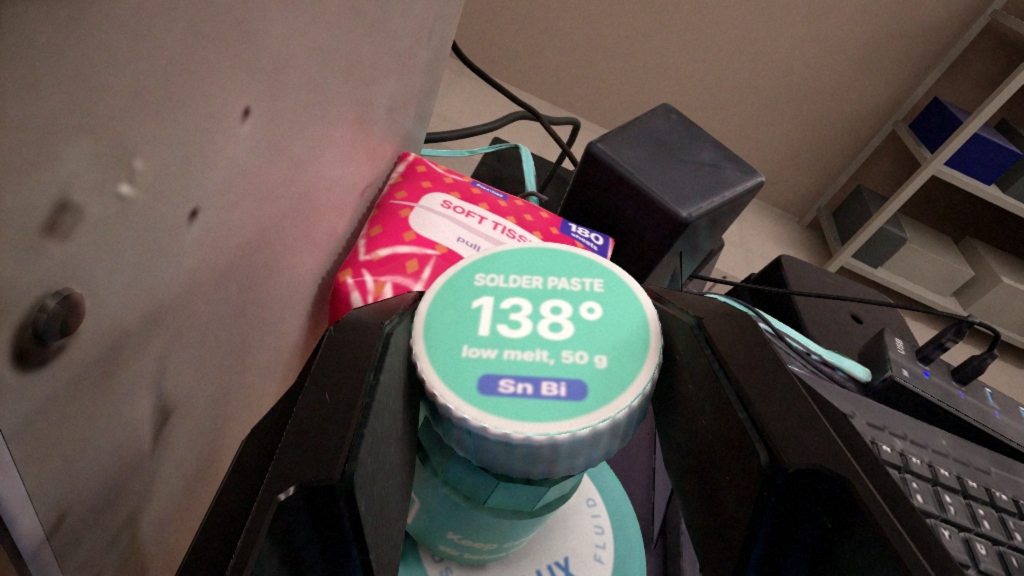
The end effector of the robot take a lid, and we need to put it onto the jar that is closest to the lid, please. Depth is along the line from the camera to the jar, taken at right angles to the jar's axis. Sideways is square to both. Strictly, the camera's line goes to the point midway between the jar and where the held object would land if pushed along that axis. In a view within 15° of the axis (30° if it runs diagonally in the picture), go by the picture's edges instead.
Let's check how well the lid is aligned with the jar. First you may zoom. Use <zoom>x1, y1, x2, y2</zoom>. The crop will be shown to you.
<zoom>360, 236, 700, 576</zoom>
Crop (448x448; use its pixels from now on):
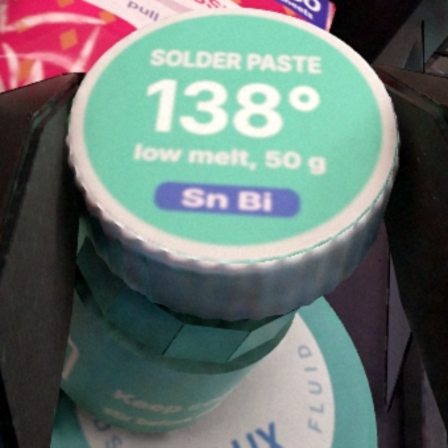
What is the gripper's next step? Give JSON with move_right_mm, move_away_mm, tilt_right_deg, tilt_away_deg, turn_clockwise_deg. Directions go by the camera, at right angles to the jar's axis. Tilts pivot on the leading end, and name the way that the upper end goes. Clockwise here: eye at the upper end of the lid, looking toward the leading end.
{"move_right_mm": 0.3, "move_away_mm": 0.2, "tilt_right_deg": 17, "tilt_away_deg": 13, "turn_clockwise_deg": 0}
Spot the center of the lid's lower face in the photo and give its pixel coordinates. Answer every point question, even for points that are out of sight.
(230, 177)
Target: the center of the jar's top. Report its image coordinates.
(209, 216)
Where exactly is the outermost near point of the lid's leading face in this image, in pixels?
(161, 308)
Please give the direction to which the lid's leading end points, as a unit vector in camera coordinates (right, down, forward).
[0.01, 0.69, 0.73]
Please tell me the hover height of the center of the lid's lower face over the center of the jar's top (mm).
8 mm
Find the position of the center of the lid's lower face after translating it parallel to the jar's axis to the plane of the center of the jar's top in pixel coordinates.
(206, 215)
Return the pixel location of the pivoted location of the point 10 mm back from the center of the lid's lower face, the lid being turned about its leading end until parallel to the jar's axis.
(262, 126)
